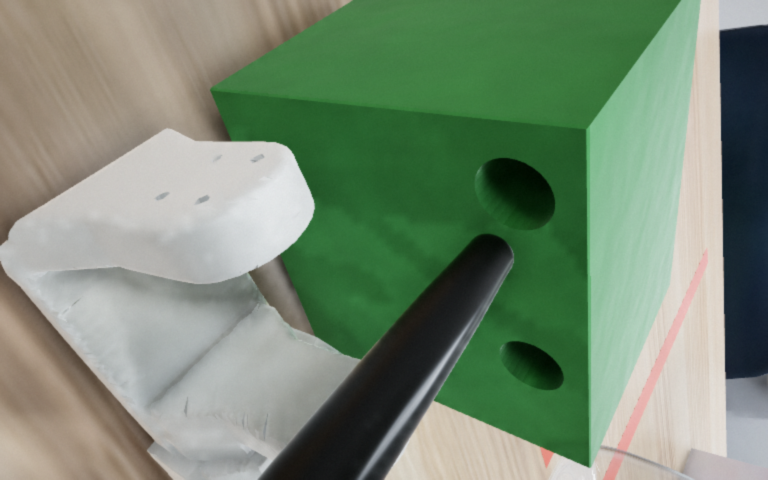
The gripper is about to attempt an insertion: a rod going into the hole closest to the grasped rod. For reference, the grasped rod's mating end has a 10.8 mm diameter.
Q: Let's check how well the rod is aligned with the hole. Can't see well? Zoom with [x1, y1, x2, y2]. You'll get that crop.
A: [360, 100, 700, 440]
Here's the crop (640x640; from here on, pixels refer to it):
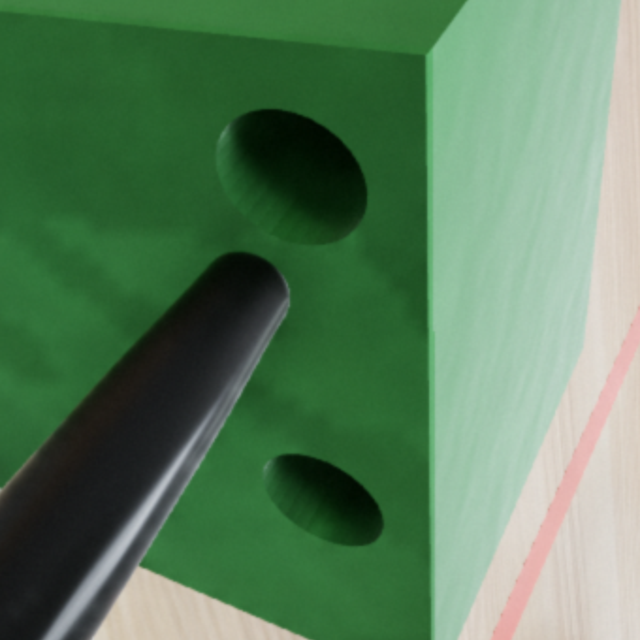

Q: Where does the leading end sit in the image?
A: (258,274)

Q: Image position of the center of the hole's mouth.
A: (288,179)

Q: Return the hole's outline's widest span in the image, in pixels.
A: 164 px

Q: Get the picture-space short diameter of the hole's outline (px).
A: 120 px

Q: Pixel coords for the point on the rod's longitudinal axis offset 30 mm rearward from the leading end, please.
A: (50,553)

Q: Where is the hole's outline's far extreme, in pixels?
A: (255,225)

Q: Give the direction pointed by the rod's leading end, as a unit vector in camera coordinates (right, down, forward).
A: [0.56, -0.60, 0.56]

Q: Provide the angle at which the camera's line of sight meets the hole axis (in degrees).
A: 44 degrees

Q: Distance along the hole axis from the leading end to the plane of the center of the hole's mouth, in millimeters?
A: 6.8 mm

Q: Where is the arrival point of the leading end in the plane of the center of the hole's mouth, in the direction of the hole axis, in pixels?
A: (294,225)

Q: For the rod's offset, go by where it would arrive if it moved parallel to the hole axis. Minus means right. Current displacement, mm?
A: -2.7 mm

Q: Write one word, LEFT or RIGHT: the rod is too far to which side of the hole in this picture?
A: RIGHT

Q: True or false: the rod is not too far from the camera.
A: False

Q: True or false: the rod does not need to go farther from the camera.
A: True
